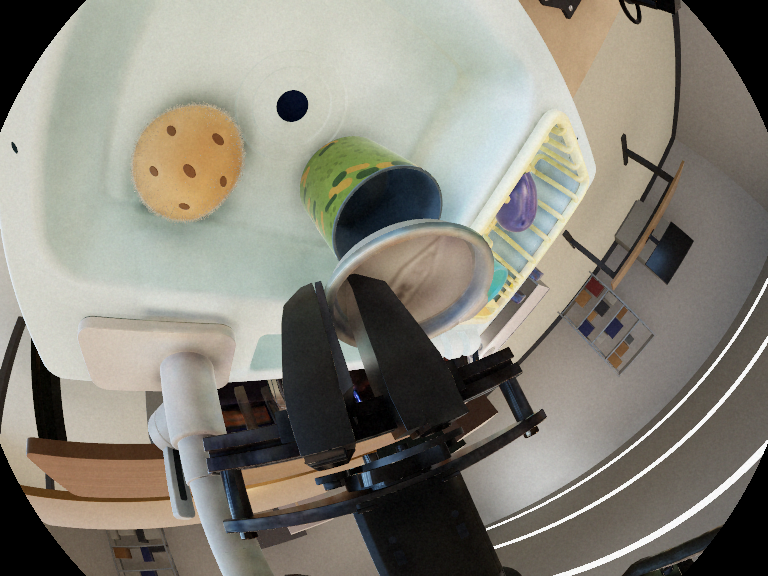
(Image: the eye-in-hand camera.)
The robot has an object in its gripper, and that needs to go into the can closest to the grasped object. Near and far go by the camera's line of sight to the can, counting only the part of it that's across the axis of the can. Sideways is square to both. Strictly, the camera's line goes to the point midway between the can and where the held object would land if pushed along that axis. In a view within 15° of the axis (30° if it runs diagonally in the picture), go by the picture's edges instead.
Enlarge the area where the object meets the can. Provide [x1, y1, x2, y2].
[190, 110, 560, 480]
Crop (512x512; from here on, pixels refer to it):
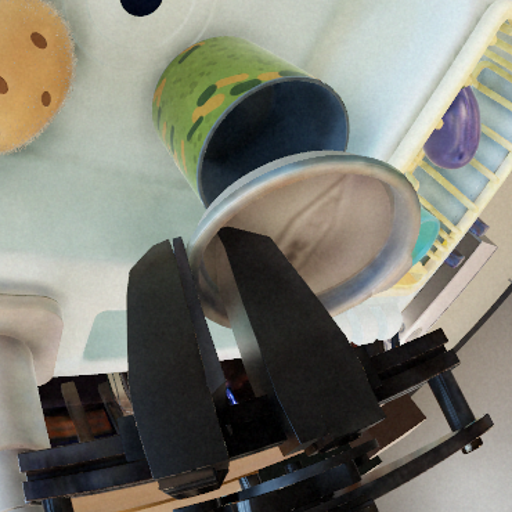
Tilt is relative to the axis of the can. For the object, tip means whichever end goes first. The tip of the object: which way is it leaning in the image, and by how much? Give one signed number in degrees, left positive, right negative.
-12°
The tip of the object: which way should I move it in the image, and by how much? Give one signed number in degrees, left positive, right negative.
12°
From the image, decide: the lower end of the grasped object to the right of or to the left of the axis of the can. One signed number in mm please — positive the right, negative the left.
-12.3
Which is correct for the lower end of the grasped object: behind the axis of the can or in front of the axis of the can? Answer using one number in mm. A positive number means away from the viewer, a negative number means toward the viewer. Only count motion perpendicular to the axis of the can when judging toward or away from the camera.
-12.0
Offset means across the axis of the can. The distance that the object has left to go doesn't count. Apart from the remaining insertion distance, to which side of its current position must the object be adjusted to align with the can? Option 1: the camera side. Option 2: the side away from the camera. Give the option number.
2
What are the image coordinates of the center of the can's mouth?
(280, 159)
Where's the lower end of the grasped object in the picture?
(300, 239)
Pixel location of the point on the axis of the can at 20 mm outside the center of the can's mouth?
(311, 190)
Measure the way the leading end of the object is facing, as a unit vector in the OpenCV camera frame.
[-0.27, -0.72, 0.63]
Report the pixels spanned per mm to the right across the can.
2.8
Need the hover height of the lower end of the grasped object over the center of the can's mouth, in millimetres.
39.6 mm
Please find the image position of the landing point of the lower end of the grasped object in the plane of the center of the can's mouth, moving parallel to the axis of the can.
(236, 166)
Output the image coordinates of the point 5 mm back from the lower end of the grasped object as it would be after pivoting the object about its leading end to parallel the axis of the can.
(311, 251)
